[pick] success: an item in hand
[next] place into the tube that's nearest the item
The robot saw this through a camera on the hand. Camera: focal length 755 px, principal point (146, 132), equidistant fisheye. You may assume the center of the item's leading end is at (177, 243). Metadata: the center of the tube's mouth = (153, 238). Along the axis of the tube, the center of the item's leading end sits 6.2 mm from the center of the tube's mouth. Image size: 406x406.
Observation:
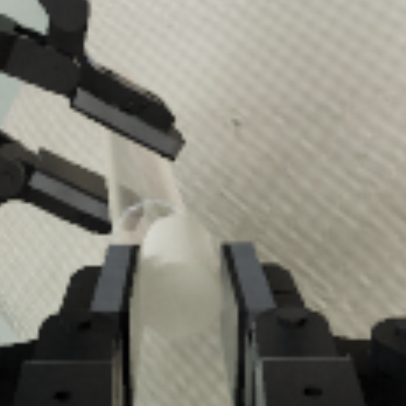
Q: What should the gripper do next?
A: Tilt the item's back end 6° right, pivoting on its leading end. Shift the item 5 mm left. Then guide it straight in.
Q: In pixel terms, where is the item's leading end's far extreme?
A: (185, 272)
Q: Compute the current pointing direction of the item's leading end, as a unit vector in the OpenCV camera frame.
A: [0.02, -0.27, 0.96]
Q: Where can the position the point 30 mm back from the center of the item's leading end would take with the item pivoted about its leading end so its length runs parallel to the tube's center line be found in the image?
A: (194, 301)
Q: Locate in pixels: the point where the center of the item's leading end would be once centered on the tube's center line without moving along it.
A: (155, 248)
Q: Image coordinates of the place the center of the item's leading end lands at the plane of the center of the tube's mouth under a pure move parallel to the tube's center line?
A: (174, 234)
